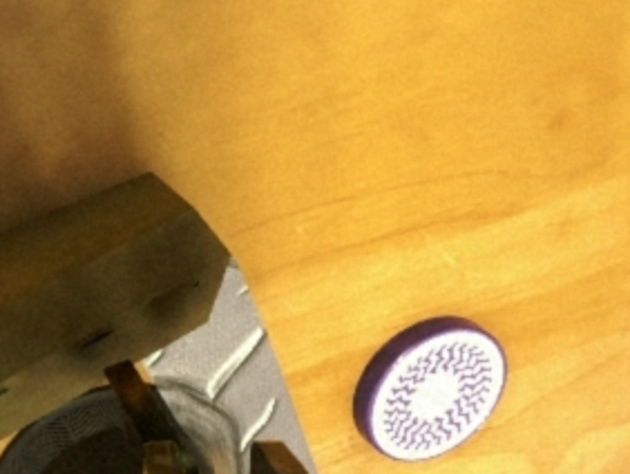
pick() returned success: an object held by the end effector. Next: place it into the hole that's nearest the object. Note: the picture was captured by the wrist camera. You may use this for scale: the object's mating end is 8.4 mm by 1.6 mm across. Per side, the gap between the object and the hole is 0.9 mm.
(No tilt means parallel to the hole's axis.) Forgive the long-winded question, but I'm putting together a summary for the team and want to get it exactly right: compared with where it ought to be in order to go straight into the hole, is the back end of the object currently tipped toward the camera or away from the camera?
Toward

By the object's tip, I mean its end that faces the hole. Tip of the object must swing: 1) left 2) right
1
